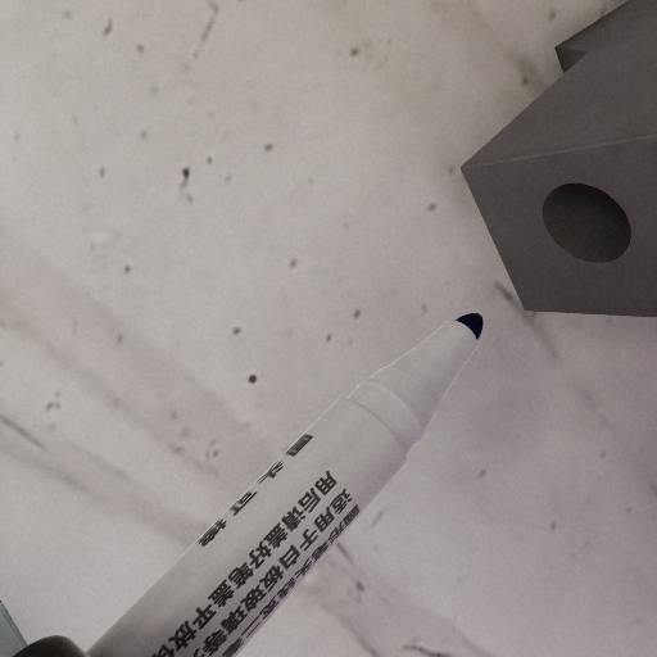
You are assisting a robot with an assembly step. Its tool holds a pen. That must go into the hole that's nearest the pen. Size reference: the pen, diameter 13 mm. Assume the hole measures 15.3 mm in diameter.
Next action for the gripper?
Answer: Move the pen 2.5 mm right and 4.9 mm closer to the camera. Then push it straight in.
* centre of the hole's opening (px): (585, 224)
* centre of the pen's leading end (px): (480, 314)
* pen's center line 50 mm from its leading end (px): (253, 557)
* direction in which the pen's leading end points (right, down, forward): [0.66, -0.62, 0.42]
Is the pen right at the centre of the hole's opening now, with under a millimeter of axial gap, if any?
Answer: no
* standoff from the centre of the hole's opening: 23.6 mm
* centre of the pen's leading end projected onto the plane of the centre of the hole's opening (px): (558, 230)
